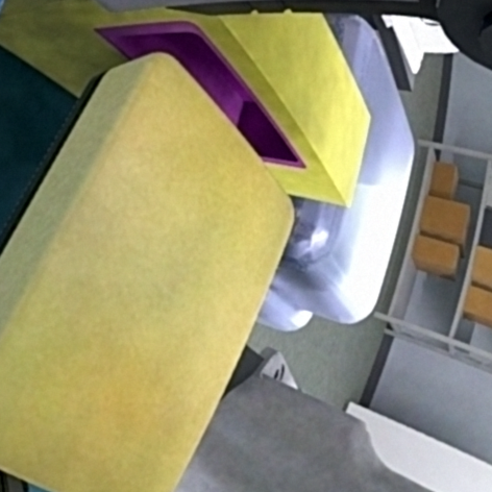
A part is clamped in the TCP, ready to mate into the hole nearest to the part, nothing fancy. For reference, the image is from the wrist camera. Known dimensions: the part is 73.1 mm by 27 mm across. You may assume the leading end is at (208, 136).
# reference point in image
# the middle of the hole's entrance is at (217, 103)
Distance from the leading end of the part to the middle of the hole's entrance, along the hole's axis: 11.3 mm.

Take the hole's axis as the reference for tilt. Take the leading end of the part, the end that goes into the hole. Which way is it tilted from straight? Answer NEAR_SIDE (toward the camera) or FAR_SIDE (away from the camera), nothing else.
FAR_SIDE
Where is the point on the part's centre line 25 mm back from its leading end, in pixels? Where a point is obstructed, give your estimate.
(178, 201)
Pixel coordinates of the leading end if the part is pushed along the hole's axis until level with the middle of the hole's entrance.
(217, 104)
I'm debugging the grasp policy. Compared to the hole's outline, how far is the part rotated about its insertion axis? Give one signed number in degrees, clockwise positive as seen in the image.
-14°
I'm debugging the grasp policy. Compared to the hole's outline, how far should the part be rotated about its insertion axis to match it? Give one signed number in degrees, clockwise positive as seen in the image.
14°
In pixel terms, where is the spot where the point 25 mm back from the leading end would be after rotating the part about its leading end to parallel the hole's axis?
(183, 211)
